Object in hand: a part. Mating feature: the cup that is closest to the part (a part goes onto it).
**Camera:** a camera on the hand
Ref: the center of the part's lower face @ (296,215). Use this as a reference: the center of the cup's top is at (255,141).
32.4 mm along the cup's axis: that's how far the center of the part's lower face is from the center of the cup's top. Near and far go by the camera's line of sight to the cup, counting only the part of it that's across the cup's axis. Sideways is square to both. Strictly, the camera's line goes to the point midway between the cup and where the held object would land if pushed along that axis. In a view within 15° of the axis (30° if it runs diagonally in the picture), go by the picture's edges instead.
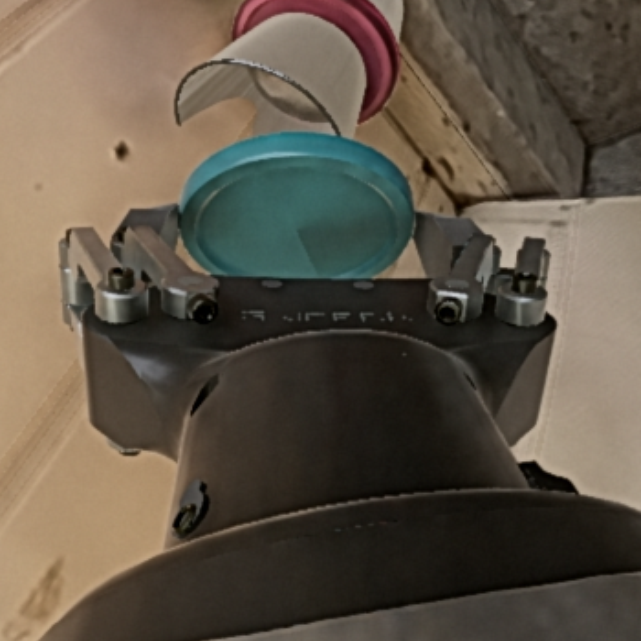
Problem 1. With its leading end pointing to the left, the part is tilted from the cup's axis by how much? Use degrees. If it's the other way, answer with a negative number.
+22.6
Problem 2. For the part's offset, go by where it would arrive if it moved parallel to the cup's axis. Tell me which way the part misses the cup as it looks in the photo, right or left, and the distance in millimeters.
Right, 27 millimeters
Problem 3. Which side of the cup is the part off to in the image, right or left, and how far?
Right, 27 mm
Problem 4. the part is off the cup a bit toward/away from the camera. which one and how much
toward, 16 mm
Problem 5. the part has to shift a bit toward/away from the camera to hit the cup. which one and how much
away, 16 mm
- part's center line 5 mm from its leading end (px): (296,226)
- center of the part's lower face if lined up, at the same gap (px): (217,196)
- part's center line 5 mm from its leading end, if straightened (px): (290,225)
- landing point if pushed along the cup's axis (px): (329,155)
